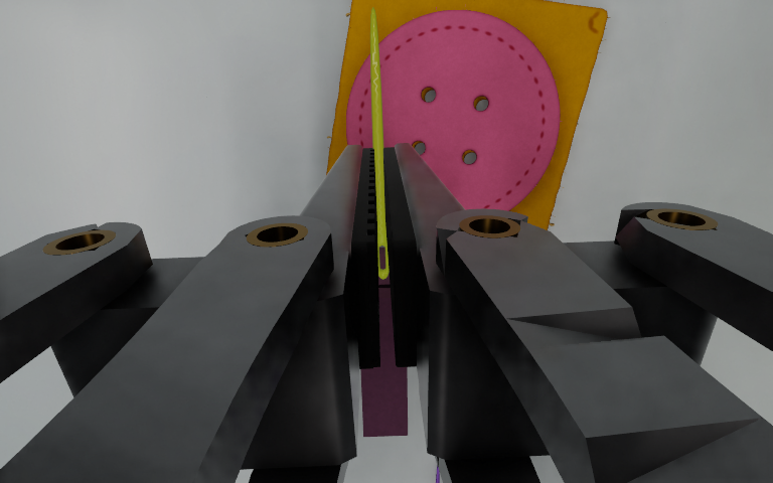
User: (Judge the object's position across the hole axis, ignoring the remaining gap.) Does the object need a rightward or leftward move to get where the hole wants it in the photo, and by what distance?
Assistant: Rightward, 0.7 mm

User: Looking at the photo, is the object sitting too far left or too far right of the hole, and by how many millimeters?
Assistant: Too far left, 0.7 mm

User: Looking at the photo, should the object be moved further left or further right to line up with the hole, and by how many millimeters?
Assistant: Further right, 0.7 mm

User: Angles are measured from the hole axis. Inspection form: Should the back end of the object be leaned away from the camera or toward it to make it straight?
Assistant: The back end should be leaned 16° away from the camera.
